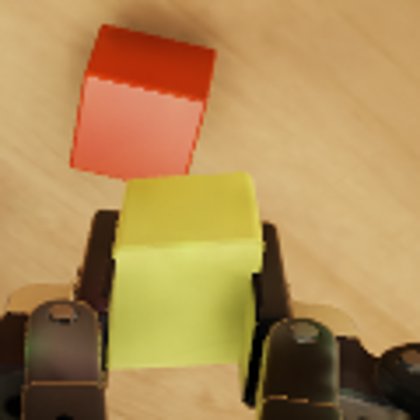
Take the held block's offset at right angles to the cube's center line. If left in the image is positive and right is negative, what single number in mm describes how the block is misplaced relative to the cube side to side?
-16.5 mm
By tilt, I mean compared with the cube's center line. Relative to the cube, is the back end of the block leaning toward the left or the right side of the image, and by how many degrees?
Toward the right side, 3 degrees
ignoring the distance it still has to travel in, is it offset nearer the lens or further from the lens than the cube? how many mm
nearer the lens, 4.8 mm
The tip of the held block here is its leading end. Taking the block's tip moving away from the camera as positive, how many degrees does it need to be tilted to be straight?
-16°
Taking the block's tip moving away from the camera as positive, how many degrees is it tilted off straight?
16°
